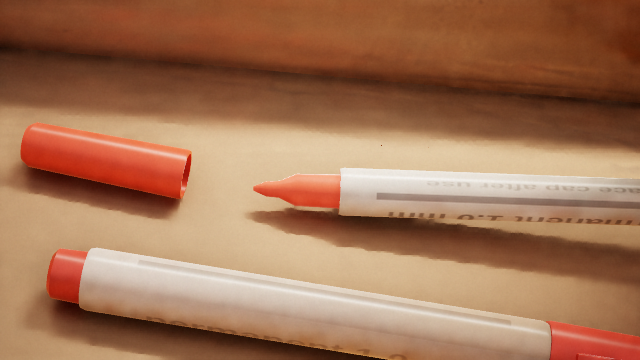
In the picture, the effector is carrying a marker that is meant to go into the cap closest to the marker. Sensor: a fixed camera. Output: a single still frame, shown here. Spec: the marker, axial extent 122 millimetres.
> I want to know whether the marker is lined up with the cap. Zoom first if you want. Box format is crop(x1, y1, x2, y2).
crop(110, 30, 370, 290)
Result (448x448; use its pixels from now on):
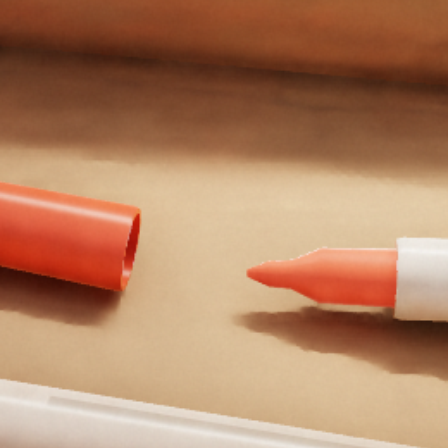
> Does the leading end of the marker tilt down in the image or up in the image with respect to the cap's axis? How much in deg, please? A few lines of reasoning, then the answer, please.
Leading end at (246, 272)
20 mm back along its center line: (394, 278)
If it were straight, that would be at (391, 301)
The difference has a component of 23.5 px up in the image
At about 7.37 px/mm, that's 23.5 / 7.37 = 3.2 mm
Its tail end leans asin(3.2 / 20) = 9° that way, so its leading end points down in the image
So: 9 deg down
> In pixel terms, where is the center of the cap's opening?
(131, 249)
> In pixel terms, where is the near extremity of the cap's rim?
(126, 248)
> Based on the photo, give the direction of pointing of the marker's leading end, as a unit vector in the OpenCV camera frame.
[-1.00, -0.04, -0.05]
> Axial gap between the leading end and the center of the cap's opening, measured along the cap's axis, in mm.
16.0 mm
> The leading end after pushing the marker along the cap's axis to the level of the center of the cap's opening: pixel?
(131, 249)
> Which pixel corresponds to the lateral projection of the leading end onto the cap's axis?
(246, 272)
